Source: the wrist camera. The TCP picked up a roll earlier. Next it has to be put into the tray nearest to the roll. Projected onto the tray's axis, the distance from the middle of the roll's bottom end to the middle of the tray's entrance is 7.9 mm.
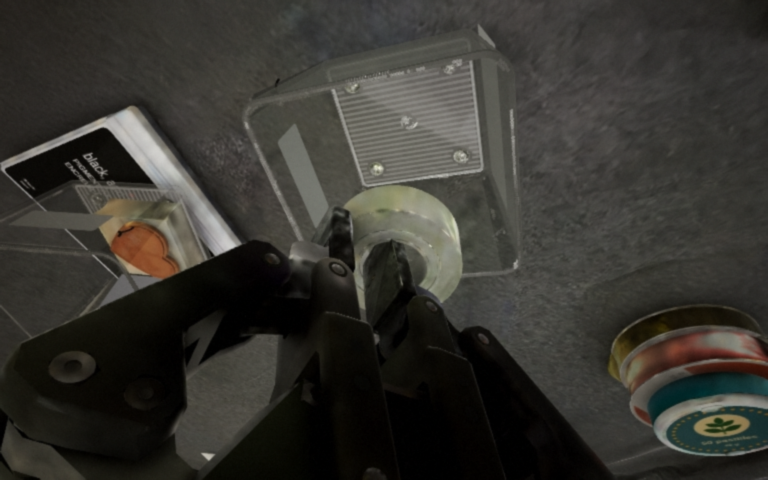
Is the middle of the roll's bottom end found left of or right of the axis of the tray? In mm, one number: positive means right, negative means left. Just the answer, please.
3.8

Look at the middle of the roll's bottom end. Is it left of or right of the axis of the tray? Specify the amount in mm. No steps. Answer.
3.8 mm right

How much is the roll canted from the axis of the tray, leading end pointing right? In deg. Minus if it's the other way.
-3

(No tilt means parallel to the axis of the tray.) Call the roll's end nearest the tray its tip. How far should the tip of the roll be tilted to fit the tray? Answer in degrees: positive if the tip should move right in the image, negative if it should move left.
+3°

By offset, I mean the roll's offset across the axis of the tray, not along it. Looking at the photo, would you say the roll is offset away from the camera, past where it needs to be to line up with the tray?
Yes

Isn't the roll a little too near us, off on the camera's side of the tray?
No
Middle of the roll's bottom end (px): (395, 239)
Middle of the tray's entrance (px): (394, 197)
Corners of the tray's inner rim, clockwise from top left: (242, 108), (505, 53), (518, 270), (326, 284)
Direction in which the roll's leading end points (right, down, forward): [0.08, -0.59, 0.81]
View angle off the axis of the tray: 35°
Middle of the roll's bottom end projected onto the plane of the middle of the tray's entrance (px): (397, 227)
